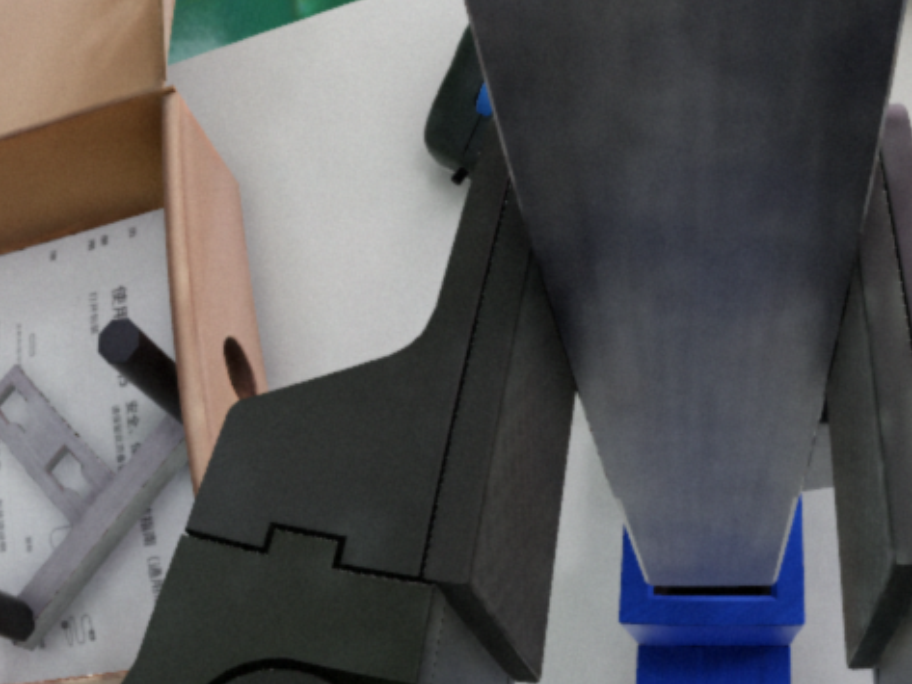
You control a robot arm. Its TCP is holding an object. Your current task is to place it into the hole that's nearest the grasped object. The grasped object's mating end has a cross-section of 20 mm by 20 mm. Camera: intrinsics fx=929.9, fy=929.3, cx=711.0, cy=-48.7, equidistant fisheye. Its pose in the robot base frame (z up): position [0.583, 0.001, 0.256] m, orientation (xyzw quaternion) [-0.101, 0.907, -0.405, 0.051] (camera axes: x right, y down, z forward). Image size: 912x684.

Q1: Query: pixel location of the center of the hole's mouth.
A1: (712, 542)
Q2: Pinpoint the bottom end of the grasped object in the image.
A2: (711, 528)
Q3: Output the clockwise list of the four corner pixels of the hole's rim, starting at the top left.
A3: (654, 486), (772, 487), (773, 597), (650, 596)
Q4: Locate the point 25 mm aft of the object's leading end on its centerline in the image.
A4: (709, 483)
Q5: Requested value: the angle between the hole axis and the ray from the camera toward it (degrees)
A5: 12
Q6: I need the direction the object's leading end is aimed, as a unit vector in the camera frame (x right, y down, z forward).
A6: [0.01, 0.77, 0.64]
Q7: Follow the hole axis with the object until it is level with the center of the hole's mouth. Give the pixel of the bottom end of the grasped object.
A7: (712, 552)
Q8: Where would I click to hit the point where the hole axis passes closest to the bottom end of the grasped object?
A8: (711, 516)
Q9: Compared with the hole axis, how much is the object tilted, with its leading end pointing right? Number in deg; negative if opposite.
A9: 0
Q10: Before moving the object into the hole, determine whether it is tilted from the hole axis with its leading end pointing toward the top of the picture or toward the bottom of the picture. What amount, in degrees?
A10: 2° down
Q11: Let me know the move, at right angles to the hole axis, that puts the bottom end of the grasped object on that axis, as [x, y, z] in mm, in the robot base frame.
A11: [0.4, -2.0, 0.0]
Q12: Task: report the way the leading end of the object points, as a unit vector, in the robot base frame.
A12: [-0.01, 0.04, -1.00]
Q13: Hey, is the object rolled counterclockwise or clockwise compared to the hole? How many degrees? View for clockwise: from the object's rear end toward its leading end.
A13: 1° counterclockwise
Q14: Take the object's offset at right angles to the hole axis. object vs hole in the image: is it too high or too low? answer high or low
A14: low
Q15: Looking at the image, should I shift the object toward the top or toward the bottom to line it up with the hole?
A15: Shift it toward the top of the image.
